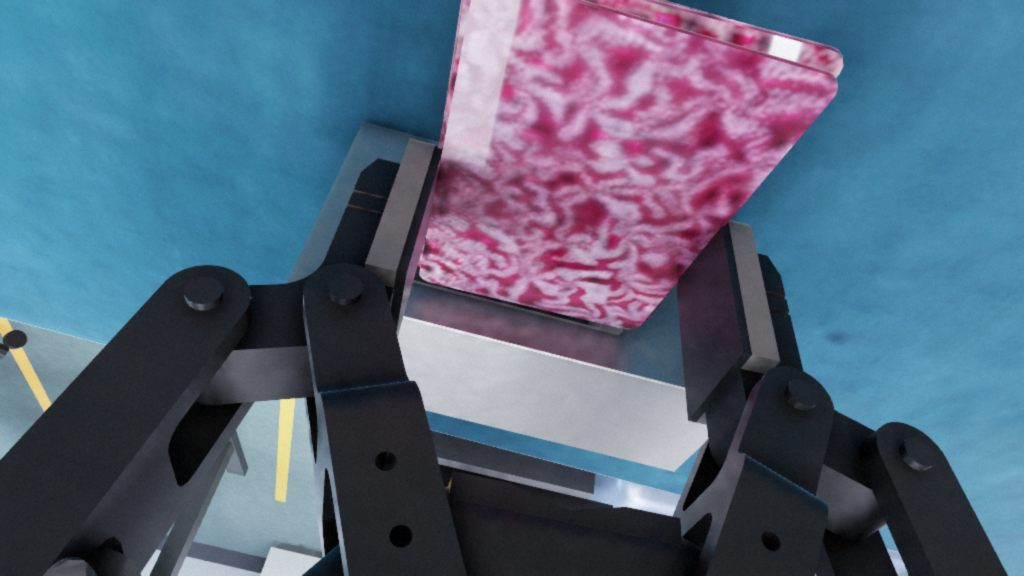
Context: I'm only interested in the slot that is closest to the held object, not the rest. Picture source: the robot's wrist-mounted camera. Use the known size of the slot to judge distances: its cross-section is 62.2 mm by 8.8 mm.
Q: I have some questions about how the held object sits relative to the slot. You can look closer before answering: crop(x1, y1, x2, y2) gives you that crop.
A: crop(260, 0, 820, 560)
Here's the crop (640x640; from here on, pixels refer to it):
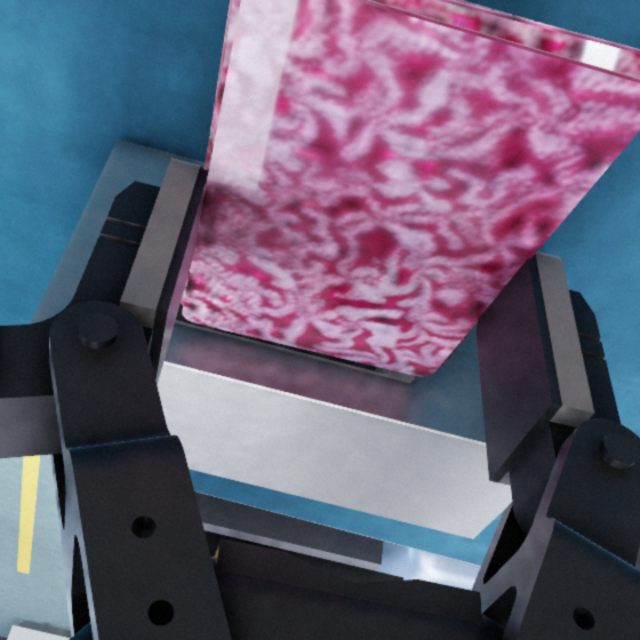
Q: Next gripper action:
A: Swing the held object's back end 6.0° further from the camera, pivoting on its leading end. Twist it 2.4° clockwise, as seen from its back end. Shift the held object 10.8 mm to the left and 2.9 mm further from the camera. Then guide it straight in.
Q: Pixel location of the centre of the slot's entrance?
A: [263, 326]
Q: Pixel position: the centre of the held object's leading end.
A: [308, 339]
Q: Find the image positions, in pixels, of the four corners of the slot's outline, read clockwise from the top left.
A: [136, 278], [392, 344], [389, 375], [125, 307]
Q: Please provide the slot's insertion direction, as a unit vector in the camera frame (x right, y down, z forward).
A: [-0.20, 0.58, 0.79]
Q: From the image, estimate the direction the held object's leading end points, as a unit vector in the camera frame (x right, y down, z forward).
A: [-0.20, 0.49, 0.85]
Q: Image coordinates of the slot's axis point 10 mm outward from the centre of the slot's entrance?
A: [270, 300]
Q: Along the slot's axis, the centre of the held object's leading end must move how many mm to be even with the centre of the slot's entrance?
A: 4.7 mm
